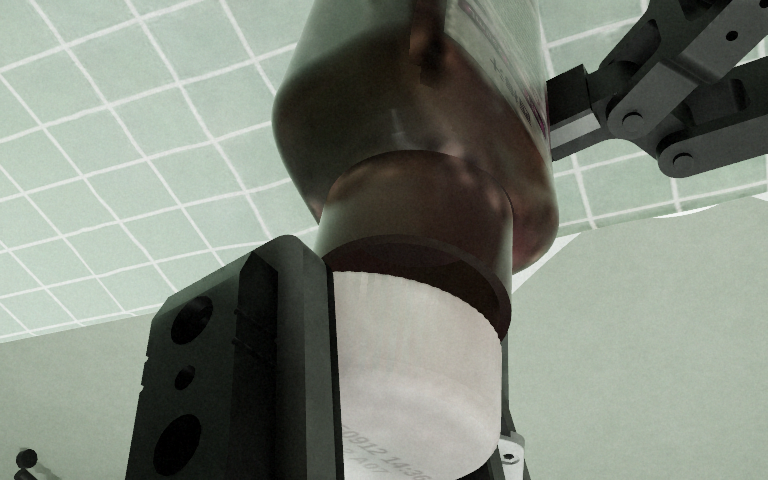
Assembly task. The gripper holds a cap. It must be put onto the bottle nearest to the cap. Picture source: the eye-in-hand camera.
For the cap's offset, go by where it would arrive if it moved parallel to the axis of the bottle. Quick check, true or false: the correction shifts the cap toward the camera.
True

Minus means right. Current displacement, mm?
5.1 mm

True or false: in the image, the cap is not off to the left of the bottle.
False

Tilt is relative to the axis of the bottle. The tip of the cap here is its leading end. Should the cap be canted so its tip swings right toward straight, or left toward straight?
Right

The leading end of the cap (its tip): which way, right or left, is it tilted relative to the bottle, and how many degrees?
Left, 2°

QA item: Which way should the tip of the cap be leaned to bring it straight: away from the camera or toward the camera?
The tip should be leaned 9° away from the camera.

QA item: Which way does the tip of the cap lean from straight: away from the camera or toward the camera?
The tip leans 9° toward the camera.
